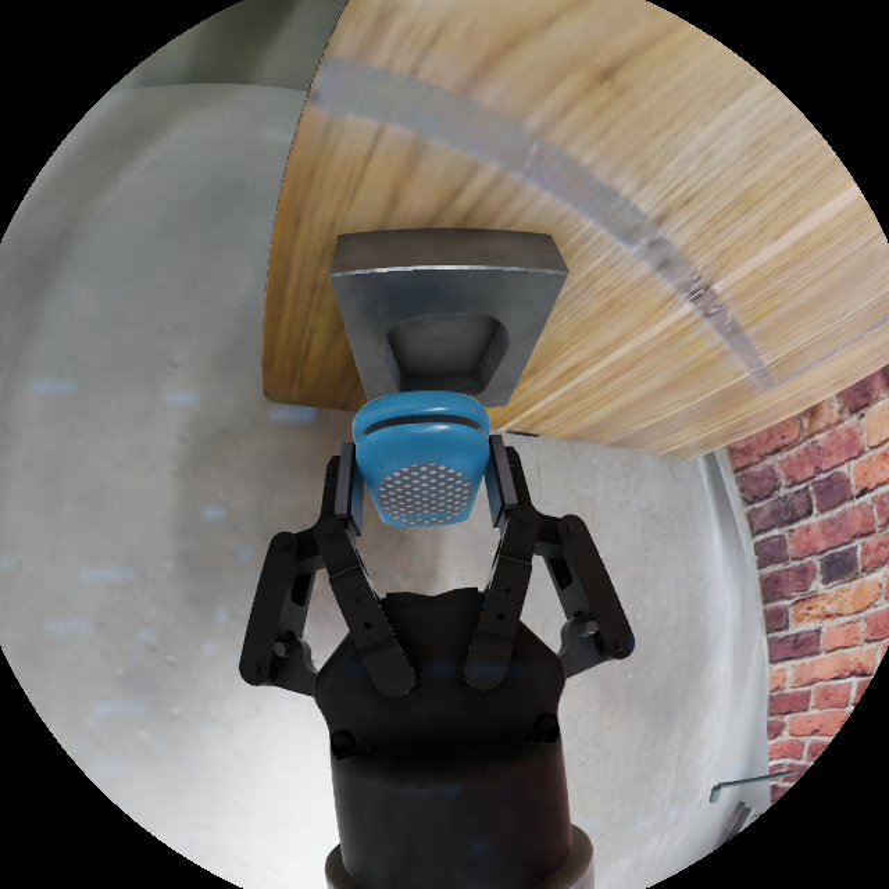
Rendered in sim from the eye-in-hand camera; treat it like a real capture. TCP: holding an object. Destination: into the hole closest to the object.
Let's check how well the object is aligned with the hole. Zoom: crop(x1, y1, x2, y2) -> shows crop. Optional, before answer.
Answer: crop(220, 280, 580, 640)
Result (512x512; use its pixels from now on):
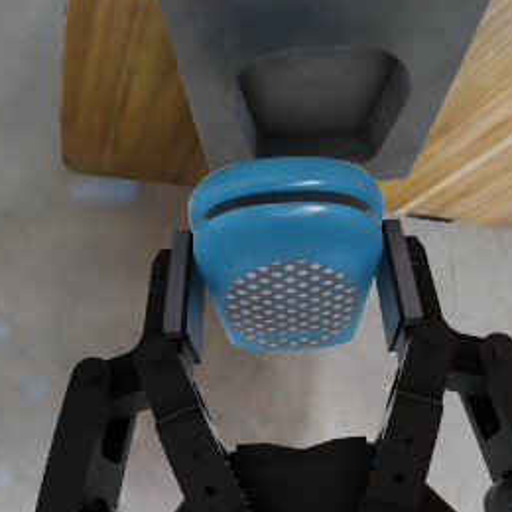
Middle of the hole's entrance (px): [319, 117]
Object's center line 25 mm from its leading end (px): [290, 299]
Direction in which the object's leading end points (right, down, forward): [-0.08, -0.86, 0.50]
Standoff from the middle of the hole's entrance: 39.0 mm
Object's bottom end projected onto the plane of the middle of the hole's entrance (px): [280, 126]
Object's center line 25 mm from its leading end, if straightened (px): [291, 303]
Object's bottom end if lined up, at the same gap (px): [330, 220]
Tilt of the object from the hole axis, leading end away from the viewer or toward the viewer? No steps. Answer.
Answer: Away
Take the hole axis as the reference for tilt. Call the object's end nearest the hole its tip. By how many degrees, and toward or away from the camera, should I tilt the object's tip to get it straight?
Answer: 10 degrees, toward the camera.
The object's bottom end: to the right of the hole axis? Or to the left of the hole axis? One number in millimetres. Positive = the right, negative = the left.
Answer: -14.2
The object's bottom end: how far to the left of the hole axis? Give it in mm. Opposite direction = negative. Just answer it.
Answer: 14.2
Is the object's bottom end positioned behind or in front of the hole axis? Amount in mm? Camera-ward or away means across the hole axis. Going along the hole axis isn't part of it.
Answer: Behind, 3.2 mm
